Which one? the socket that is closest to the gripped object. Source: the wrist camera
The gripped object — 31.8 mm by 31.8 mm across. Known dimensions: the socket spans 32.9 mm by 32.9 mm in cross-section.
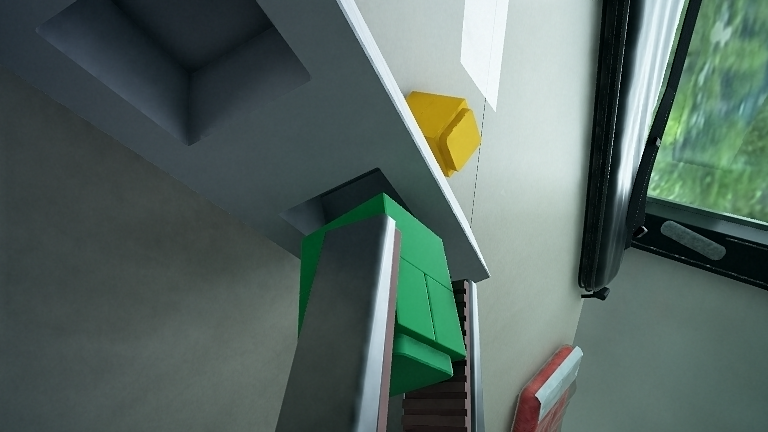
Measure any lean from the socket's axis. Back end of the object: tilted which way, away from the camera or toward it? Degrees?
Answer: Toward the camera, 5°
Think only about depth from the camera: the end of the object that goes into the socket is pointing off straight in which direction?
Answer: Away from the camera
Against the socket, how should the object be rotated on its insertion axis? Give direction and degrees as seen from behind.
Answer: Clockwise 13°
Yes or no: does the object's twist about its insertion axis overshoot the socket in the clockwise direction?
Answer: No
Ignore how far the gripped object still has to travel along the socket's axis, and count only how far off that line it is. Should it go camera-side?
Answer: Yes.
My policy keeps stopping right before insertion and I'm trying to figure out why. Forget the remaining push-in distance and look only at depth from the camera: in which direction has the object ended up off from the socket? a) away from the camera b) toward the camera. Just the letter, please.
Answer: a
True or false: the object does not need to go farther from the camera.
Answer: True
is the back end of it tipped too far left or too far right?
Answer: left
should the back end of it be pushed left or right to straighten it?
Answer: right
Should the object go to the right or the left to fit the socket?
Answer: It should go to the left.
